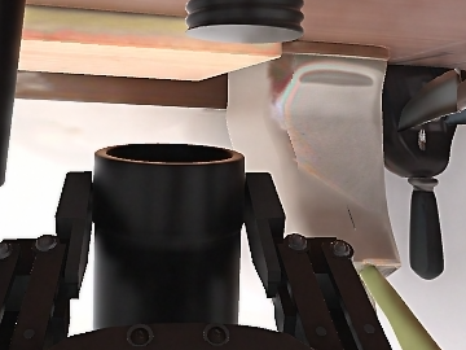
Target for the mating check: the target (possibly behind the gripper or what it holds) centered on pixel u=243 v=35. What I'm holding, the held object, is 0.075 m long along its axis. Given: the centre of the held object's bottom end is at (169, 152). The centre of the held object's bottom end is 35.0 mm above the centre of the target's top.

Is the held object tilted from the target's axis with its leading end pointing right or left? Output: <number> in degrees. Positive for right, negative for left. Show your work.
Leading end at (169, 152)
30 mm back along its center line: (166, 260)
If it were straight, that would be at (164, 263)
The difference has a component of 1.3 px right
At about 3.56 px/mm, that's 1.3 / 3.56 = 0.4 mm
Its tail end leans asin(0.4 / 30) = 1° that way, so its leading end points left
Final answer: -1
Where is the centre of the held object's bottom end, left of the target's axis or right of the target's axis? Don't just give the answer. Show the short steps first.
Leading end at (169, 152), target at (243, 35)
Gap along the axis ≈ 35.0 mm
Pushed straight on, it lands at (174, 32)
Its miss has a component of 69.1 px left
Scale that way ≈ 3.34 px/mm
Offset = 69.1 / 3.34 = 20.7 mm
Final answer: Left
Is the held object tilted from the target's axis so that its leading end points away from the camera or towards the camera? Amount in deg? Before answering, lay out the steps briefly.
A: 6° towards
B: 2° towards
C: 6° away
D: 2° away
If it were straight, the held object would be seen about 92° from end-on
It's seen about 98° from end-on
Its tail end leans 98 - 92 = 6° away from the camera, so its leading end points towards the camera
Final answer: A
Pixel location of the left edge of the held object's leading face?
(95, 149)
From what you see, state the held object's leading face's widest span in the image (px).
151
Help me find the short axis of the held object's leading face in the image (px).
22
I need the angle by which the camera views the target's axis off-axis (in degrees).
81
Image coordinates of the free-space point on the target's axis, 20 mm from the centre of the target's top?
(242, 102)
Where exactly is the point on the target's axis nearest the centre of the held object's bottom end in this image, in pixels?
(241, 155)
